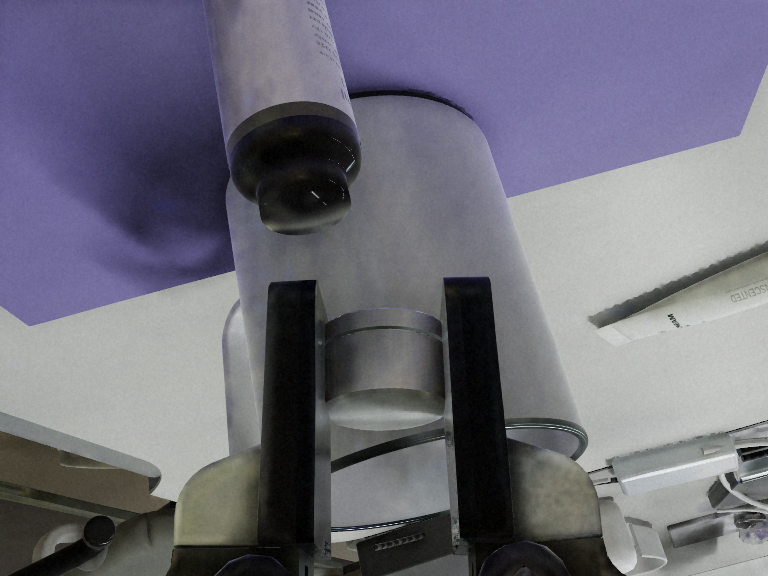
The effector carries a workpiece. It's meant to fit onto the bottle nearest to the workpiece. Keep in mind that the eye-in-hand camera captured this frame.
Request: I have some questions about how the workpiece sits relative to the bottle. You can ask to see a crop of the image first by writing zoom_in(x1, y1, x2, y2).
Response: zoom_in(100, 150, 490, 540)
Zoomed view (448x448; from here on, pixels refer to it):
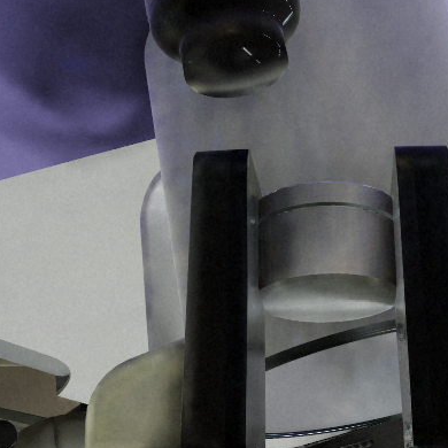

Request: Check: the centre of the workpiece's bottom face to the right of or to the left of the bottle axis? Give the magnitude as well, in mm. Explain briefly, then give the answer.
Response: Leading end at [324, 212], bottle at [236, 69]
Gap along the axis ≈ 24.1 mm
Pushed straight on, it lands at [292, 75]
Its miss has a component of 53.5 px right
Scale that way ≈ 6.48 px/mm
Offset = 53.5 / 6.48 = 8.3 mm
Final answer: Right, 8.3 mm

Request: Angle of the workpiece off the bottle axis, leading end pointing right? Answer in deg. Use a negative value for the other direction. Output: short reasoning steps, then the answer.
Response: Leading end at [324, 212]
10 mm back along its center line: [327, 277]
If it were straight, that would be at [339, 275]
The difference has a component of 12.6 px left
At about 7.13 px/mm, that's 12.6 / 7.13 = 1.8 mm
Its rear end leans asin(1.8 / 10) = 10° that way, so its leading end points right
Final answer: 10

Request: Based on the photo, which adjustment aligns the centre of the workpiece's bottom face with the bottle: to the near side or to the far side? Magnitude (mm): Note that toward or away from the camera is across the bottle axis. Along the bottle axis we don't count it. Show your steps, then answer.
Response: Leading end at [324, 212], bottle at [236, 69]
Gap along the axis ≈ 24.1 mm
Pushed straight on, it lands at [292, 75]
Its miss has a component of 17.8 px to the far side
Scale that way ≈ 3.56 px/mm
Offset = 17.8 / 3.56 = 5.0 mm
Final answer: Near side, 5.0 mm
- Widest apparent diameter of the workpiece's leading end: 149 px
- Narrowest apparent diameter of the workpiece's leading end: 60 px
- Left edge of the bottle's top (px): [184, 80]
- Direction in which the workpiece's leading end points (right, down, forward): [-0.03, -0.89, 0.46]
